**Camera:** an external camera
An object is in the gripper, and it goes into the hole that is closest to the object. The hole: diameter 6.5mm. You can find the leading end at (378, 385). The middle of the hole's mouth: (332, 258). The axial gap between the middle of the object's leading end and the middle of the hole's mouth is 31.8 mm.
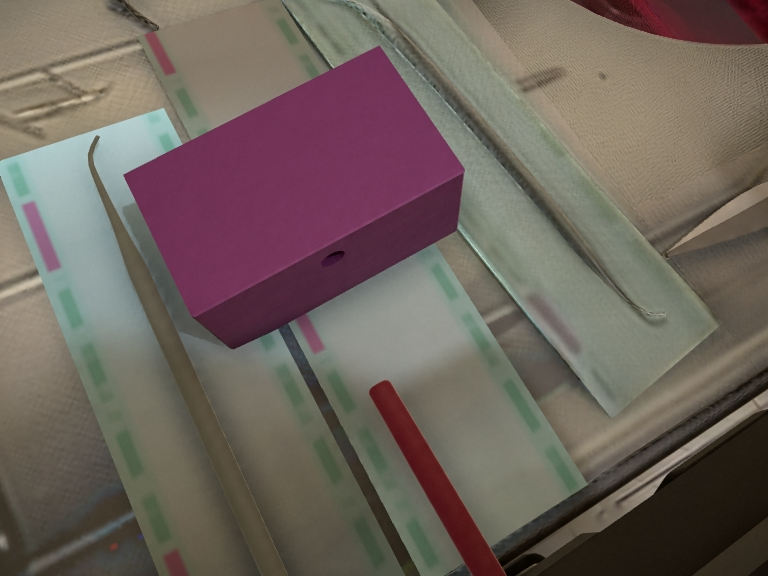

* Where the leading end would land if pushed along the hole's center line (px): (311, 267)
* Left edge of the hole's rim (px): (320, 265)

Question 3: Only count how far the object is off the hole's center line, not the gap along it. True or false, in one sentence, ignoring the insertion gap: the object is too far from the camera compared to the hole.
False, it is not too far from the camera.
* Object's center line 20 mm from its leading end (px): (425, 466)
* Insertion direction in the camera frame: [-0.49, -0.82, 0.30]
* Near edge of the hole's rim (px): (330, 254)
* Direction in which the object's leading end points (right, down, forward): [-0.50, -0.81, 0.29]
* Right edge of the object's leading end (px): (388, 378)

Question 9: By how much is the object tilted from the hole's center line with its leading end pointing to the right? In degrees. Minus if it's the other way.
-1

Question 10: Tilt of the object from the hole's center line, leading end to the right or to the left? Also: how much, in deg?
Left, 1°
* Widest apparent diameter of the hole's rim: 27 px
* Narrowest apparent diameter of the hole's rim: 10 px

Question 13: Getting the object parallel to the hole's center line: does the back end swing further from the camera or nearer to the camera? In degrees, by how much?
Nearer, 1°
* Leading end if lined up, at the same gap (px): (399, 374)
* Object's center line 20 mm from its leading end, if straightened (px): (424, 467)
